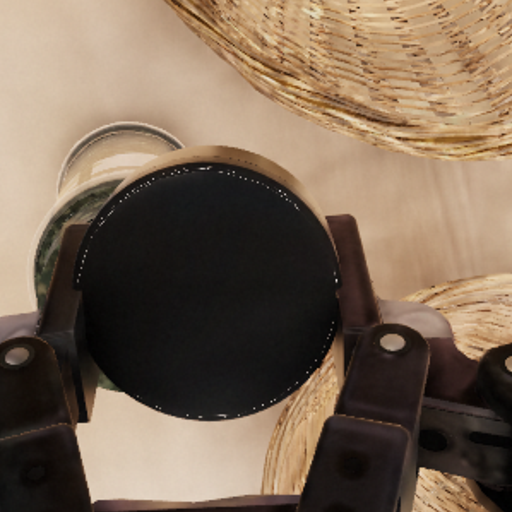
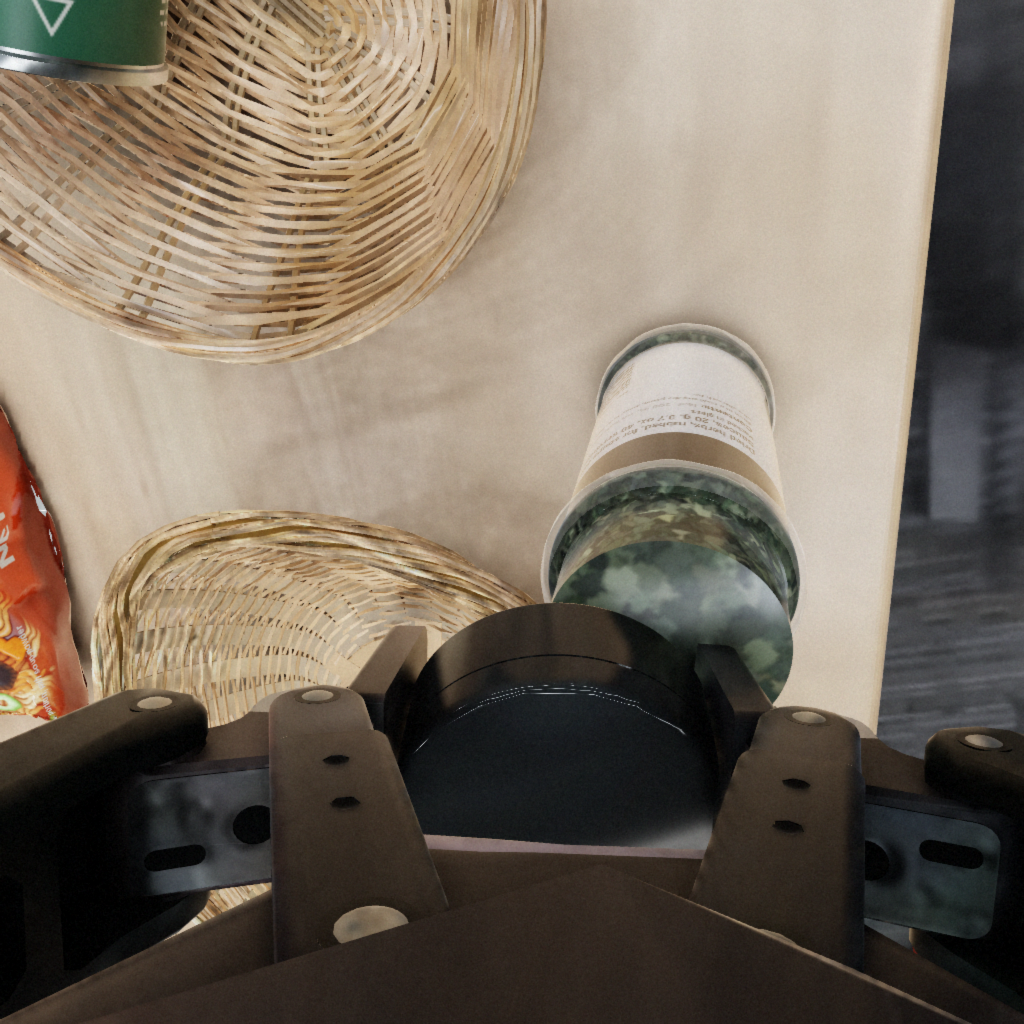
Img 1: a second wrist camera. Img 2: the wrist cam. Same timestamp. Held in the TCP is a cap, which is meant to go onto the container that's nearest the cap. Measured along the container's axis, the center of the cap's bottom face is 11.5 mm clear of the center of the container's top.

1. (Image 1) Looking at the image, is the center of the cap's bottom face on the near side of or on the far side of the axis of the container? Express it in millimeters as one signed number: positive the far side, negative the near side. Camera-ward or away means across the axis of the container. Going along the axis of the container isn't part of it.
-9
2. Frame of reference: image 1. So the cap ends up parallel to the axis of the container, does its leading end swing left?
yes
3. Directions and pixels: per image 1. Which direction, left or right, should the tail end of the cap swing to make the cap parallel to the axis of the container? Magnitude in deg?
9° right
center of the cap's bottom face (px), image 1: x=211, y=266
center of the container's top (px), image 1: x=134, y=303
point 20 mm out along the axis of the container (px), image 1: x=135, y=336
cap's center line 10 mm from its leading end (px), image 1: x=209, y=281
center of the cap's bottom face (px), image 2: x=557, y=727
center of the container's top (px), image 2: x=665, y=648
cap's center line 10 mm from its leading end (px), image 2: x=557, y=770
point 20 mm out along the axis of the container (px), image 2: x=659, y=726
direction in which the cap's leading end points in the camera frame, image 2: [0.04, -0.46, 0.89]
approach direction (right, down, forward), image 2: [0.19, -0.44, 0.87]
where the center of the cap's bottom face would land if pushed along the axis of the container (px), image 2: x=567, y=685
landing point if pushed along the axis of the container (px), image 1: x=206, y=251
